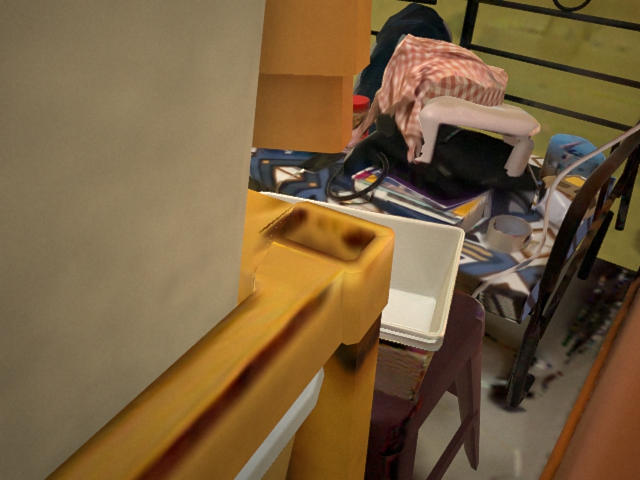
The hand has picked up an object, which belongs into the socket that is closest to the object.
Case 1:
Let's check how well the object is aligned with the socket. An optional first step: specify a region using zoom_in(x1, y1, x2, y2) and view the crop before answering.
zoom_in(160, 0, 510, 350)
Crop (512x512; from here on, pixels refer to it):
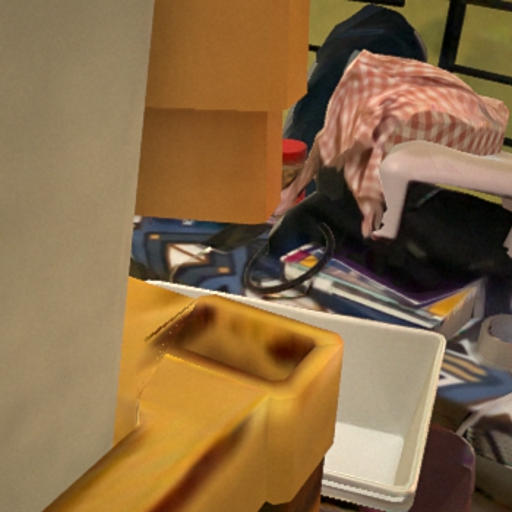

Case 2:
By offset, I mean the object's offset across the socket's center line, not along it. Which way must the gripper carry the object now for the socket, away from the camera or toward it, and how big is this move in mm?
Toward the camera, 3.9 mm.

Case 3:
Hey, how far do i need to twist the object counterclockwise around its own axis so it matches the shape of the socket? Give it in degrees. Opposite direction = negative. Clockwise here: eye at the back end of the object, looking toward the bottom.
-16.7

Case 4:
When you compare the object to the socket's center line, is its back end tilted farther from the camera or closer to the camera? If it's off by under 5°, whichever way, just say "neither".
Farther

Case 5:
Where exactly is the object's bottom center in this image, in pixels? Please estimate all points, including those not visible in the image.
(206, 207)

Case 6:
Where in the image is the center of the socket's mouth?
(243, 341)

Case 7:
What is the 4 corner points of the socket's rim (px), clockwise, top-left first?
(165, 342), (211, 305), (321, 341), (281, 385)

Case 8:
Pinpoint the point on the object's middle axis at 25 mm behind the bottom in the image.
(202, 65)

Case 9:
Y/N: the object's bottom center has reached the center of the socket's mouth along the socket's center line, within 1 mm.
No

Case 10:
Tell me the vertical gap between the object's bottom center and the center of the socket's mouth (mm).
28.3 mm

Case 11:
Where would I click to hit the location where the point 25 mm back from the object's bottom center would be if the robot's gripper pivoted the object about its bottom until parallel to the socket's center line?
(203, 68)

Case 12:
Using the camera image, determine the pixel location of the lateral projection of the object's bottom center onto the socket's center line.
(244, 215)

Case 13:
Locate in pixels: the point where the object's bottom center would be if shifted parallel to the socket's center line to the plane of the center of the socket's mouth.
(209, 331)

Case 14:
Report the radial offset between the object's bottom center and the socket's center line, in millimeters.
8.1 mm
